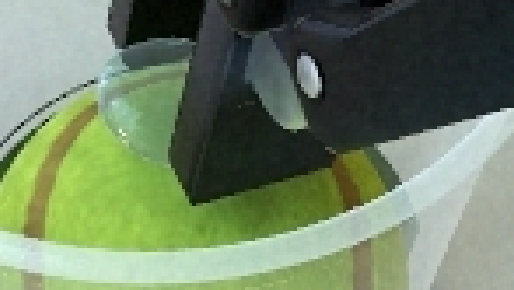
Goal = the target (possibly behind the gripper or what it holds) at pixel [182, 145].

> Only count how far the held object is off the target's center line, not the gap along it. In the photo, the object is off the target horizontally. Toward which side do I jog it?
The right side

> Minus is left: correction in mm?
2 mm

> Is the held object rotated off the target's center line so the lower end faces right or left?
Left

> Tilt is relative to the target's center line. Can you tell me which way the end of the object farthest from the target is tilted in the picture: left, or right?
Right
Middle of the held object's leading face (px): [168, 114]
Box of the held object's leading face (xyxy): [96, 58, 239, 174]
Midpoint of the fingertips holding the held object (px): [215, 97]
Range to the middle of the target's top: 22.1 cm
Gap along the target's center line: 6 mm
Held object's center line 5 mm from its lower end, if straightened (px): [166, 89]
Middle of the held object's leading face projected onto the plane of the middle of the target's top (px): [170, 143]
